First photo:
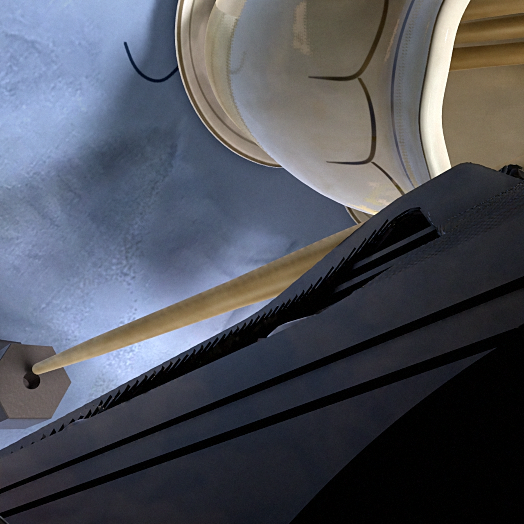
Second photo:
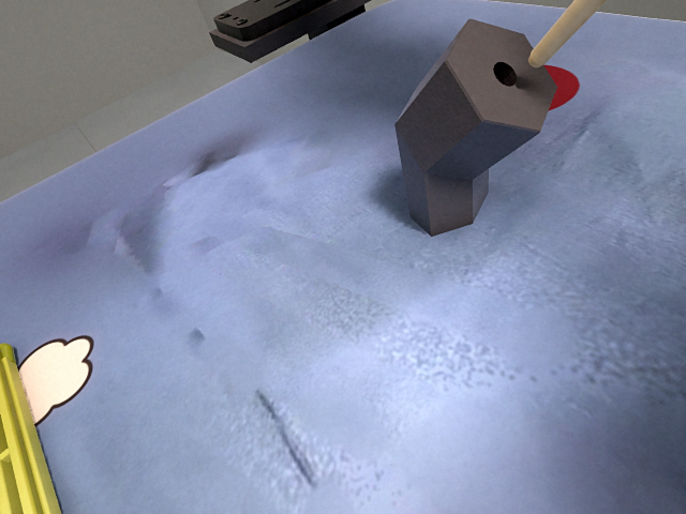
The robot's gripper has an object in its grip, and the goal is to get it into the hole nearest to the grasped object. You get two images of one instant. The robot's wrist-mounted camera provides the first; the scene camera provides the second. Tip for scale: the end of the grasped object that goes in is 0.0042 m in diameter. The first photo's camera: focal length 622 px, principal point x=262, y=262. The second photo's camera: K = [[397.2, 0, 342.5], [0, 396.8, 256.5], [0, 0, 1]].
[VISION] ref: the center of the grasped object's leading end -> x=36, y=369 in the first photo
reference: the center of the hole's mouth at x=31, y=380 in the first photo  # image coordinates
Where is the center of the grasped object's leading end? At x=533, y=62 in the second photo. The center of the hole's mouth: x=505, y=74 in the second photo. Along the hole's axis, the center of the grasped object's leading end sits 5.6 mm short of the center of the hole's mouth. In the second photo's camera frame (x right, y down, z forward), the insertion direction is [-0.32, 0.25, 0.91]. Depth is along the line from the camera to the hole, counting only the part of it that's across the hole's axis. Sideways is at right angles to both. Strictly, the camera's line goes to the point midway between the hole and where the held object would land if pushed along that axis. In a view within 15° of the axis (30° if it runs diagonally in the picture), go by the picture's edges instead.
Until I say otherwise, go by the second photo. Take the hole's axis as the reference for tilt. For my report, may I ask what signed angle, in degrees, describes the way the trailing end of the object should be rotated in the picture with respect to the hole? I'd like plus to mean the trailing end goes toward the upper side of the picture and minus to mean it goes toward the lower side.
-5°
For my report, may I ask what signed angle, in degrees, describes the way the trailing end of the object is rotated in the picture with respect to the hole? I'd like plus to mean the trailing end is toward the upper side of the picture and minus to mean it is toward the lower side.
+5°
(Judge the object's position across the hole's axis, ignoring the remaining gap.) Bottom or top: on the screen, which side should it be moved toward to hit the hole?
top
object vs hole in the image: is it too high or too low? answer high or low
low
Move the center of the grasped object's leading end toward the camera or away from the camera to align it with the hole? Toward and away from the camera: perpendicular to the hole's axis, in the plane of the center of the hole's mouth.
Toward
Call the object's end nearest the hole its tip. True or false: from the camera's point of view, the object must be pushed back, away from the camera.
False
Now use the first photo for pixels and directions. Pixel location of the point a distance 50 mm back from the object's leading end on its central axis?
x=95, y=346
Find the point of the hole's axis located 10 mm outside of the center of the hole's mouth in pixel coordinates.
x=43, y=374
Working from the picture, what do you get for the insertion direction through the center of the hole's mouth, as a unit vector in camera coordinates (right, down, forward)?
[-0.65, 0.34, 0.68]
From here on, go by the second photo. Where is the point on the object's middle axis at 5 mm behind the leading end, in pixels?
x=550, y=43
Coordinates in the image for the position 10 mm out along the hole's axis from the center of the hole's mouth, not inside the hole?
x=538, y=41
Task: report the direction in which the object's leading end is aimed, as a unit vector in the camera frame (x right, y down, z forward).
[-0.27, 0.33, 0.91]
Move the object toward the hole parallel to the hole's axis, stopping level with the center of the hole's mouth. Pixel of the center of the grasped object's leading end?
x=515, y=79
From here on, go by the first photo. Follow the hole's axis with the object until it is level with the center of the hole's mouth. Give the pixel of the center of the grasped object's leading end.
x=30, y=372
